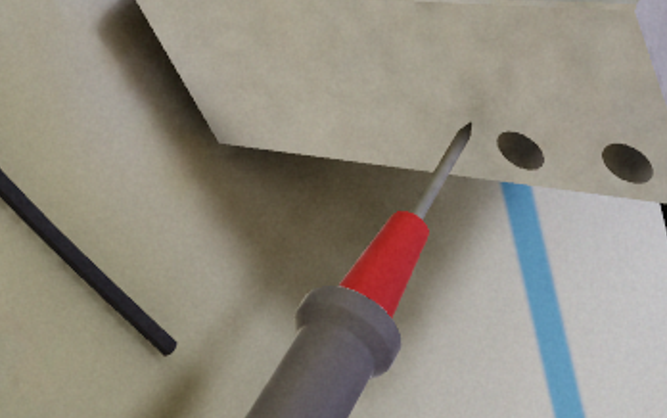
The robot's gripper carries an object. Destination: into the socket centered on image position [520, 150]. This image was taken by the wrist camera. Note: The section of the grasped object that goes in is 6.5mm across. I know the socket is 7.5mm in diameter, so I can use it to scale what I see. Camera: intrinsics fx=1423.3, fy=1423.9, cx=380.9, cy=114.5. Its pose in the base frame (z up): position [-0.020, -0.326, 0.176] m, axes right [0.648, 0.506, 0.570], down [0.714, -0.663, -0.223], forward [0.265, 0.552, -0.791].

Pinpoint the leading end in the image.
(472,120)

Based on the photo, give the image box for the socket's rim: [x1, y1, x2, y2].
[497, 131, 544, 170]

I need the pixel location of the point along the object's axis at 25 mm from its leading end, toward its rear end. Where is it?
(400,240)

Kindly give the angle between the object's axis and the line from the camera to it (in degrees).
47

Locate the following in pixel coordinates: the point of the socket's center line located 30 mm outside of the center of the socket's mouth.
(416,306)

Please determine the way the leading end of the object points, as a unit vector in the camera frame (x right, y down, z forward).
[0.42, -0.63, 0.66]

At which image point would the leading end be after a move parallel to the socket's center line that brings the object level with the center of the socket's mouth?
(472,120)

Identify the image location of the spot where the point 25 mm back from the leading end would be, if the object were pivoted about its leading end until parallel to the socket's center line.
(383,246)

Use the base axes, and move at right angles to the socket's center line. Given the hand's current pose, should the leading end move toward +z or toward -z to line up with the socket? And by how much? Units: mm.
4 mm +z

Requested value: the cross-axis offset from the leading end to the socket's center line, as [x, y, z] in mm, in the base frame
[7.2, 0.0, 3.7]

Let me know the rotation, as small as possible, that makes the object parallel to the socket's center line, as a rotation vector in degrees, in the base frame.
[8, 0, 0]

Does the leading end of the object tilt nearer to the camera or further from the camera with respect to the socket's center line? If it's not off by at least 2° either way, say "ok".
Further

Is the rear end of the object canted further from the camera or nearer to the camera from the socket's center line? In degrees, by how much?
8° nearer

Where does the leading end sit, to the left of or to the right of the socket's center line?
Left

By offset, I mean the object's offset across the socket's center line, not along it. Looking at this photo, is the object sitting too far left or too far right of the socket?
It's sitting too far left.

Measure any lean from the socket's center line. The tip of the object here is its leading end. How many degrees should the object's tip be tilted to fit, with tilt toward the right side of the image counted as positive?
3°

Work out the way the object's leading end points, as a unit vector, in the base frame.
[0.00, 0.99, -0.15]

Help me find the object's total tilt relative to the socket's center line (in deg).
8
